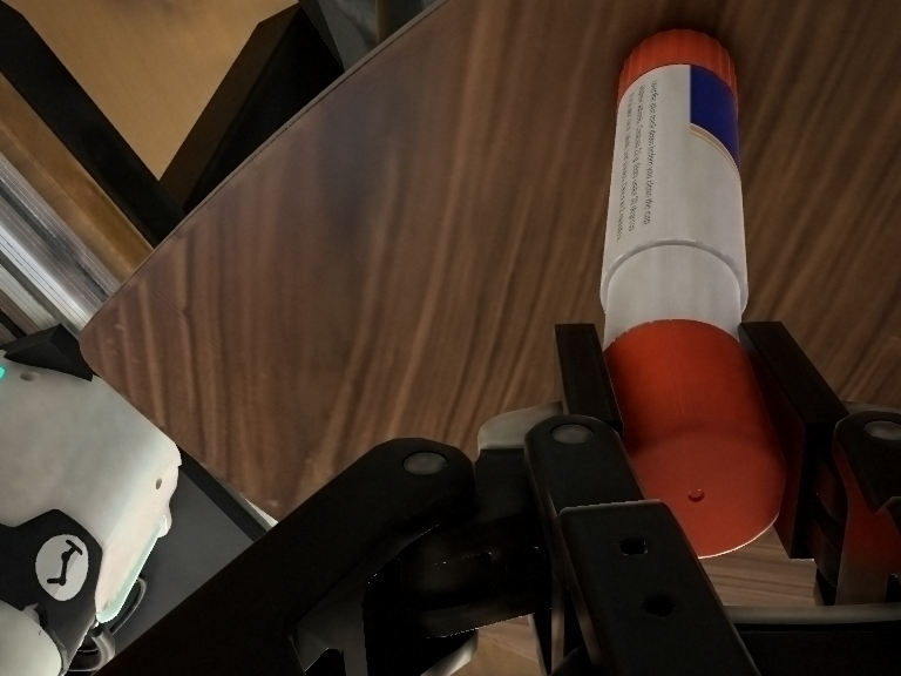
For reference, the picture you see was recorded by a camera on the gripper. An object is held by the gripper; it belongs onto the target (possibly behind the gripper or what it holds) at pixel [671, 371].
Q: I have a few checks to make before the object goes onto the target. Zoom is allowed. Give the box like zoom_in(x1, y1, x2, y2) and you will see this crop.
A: zoom_in(500, 230, 810, 540)
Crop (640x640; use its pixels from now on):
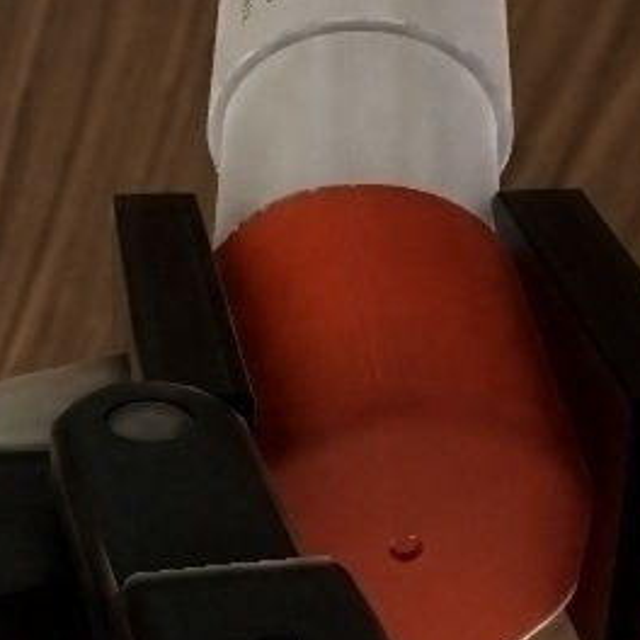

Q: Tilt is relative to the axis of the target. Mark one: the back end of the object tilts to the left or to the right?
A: right

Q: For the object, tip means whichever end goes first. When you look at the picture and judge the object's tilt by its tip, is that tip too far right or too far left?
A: The tip is too far left.

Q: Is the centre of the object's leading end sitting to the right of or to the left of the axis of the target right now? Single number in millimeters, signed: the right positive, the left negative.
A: -0.2

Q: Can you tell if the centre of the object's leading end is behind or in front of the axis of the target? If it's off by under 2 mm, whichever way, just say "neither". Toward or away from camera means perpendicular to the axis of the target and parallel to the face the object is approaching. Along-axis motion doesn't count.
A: neither

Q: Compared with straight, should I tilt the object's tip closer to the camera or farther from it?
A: Closer to the camera.

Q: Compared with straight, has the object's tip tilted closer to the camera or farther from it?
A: Farther from the camera.
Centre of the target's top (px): (354, 291)
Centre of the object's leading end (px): (351, 323)
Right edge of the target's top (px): (504, 294)
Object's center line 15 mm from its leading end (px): (381, 447)
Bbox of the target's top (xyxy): [209, 185, 503, 388]
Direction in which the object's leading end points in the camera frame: [0.04, -0.56, 0.83]
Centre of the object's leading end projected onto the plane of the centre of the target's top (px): (352, 288)
